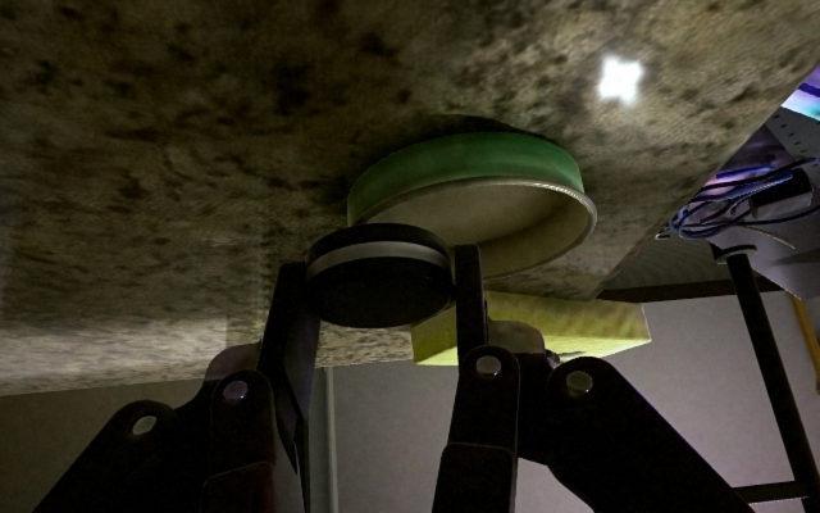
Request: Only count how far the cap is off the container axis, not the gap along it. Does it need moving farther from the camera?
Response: Yes.

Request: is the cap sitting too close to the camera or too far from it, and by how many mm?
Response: too close to the camera, 8 mm

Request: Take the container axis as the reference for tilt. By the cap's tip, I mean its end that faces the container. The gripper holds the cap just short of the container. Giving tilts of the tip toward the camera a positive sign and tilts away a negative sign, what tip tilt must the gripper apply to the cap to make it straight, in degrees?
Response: +5°

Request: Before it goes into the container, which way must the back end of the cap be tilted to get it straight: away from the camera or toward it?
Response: The back end must be tilted 5° away from the camera.

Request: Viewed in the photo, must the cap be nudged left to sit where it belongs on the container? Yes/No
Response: No

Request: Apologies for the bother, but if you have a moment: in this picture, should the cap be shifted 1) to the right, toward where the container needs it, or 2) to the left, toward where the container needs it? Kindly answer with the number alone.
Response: 1
